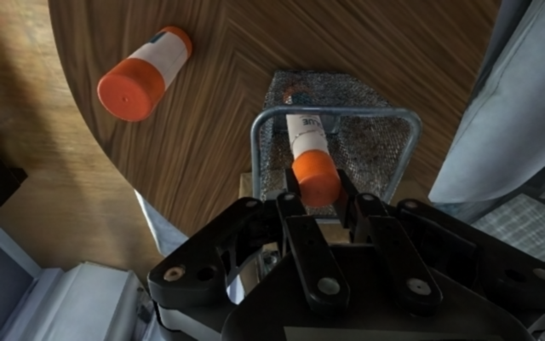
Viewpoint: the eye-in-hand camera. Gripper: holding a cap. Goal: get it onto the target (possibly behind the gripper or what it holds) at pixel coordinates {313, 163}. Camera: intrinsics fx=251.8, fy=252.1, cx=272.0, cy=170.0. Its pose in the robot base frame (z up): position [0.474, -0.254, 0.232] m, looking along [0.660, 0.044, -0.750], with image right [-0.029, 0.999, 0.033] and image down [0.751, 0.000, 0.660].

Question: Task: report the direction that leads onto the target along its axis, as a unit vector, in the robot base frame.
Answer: [0.00, 0.00, -1.00]
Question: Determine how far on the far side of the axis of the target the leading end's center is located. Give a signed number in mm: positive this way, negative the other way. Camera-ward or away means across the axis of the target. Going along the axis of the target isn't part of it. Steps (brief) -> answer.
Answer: Leading end at (312, 167), target at (313, 163)
Gap along the axis ≈ 3.8 mm
Pushed straight on, it lands at (311, 164)
Its miss has a component of 0.5 px away from the camera
Scale that way ≈ 1.12 px/mm
Offset = 0.5 / 1.12 = 0.4 mm
Answer: 0.4
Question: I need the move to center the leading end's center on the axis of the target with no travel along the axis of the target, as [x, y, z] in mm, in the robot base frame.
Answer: [-0.7, 0.8, 0.0]
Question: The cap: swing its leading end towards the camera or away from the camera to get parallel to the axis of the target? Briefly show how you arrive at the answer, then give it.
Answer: Leading end at (312, 167)
20 mm back along its center line: (317, 187)
If it were straight, that would be at (317, 189)
The difference has a component of 2.2 px towards the camera
At about 1.15 px/mm, that's 2.2 / 1.15 = 1.9 mm
Its rear end leans asin(1.9 / 20) = 5° that way, so its leading end points away from the camera
Answer: towards
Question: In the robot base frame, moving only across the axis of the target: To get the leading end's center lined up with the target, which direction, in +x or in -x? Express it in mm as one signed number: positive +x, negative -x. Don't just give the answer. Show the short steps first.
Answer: Move right ≈ 1.0 mm, along [-0.30, 0.95, 0.00]
Move away from the camera ≈ -0.5 mm, along [0.95, 0.30, 0.00]
x: 1.0 × -0.3 + -0.5 × 0.95 = -0.8 mm
Answer: -0.8
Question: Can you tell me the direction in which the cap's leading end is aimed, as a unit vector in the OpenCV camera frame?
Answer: [-0.02, -0.58, 0.81]
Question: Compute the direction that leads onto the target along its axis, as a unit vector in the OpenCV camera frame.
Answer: [-0.03, -0.66, 0.75]
